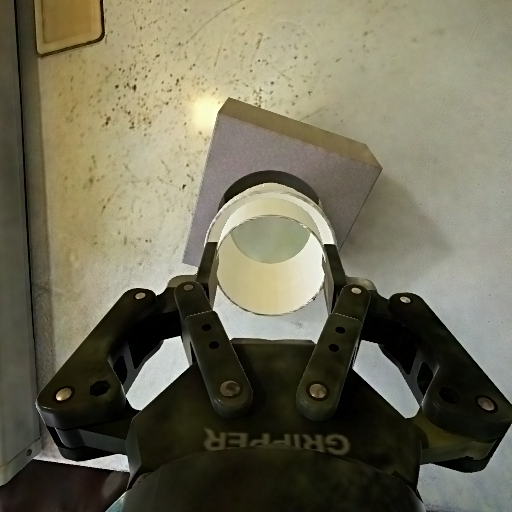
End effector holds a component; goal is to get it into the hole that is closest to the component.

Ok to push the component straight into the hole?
No. Swing the component's back end 8° further from the camera, pivoting on its leading end. Then slide it straight in.
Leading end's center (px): (270, 225)
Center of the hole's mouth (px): (270, 222)
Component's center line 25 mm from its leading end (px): (270, 239)
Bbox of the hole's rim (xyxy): [217, 170, 323, 266]
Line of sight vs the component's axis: 20°
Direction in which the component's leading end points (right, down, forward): [0.04, -0.42, 0.91]
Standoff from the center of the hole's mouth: 4.7 mm
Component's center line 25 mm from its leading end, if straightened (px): (269, 244)
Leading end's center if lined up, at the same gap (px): (269, 225)
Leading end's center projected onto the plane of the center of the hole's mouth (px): (270, 222)
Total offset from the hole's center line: 0.3 mm
